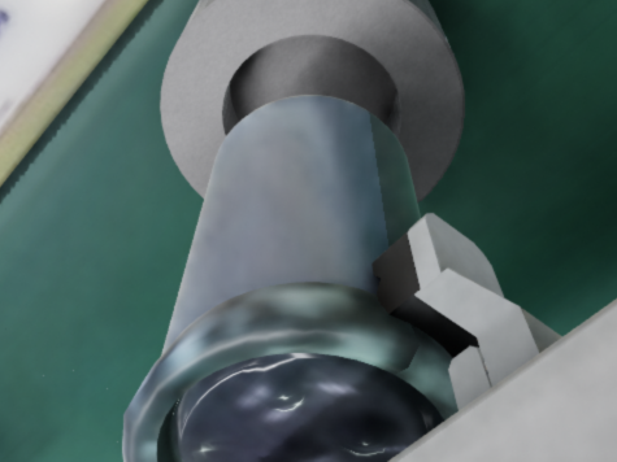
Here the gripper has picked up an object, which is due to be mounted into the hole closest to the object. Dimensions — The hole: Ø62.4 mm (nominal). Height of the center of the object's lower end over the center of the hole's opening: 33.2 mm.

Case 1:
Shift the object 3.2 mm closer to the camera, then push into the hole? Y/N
Yes. It's already straight, so go ahead.
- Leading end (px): [311, 178]
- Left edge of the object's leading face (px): [216, 175]
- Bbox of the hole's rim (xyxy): [222, 34, 401, 193]
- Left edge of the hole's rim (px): [222, 115]
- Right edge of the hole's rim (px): [401, 121]
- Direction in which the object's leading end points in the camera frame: [0.03, -0.42, 0.91]
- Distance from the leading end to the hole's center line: 3.2 mm
